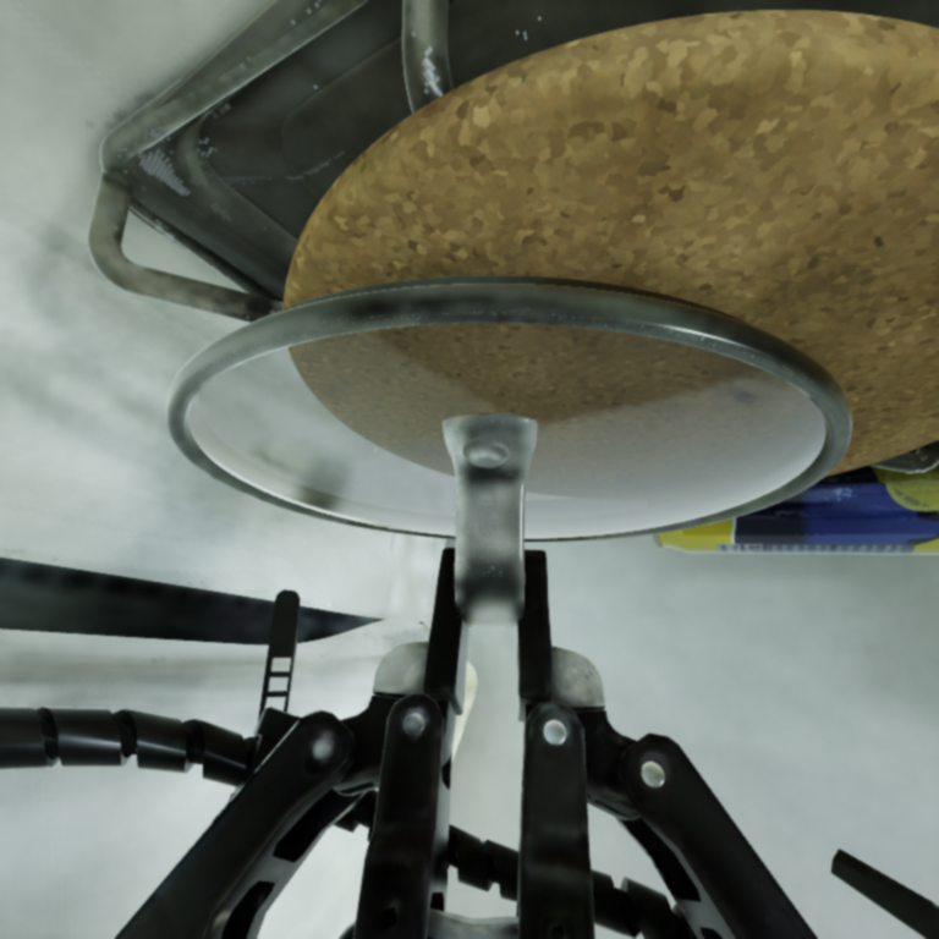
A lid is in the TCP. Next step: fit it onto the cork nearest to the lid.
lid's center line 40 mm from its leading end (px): (492, 596)
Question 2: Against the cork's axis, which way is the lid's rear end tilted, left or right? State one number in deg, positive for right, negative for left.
3.0
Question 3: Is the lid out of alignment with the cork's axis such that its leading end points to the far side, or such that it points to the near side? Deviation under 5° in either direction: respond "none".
none
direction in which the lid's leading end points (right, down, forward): [0.04, -0.95, 0.32]
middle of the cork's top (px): (618, 410)
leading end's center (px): (496, 456)
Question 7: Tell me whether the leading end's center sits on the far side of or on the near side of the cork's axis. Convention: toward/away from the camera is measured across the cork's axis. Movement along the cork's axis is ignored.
far side
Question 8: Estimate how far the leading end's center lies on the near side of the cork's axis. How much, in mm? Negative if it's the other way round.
-7
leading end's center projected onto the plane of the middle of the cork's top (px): (499, 417)
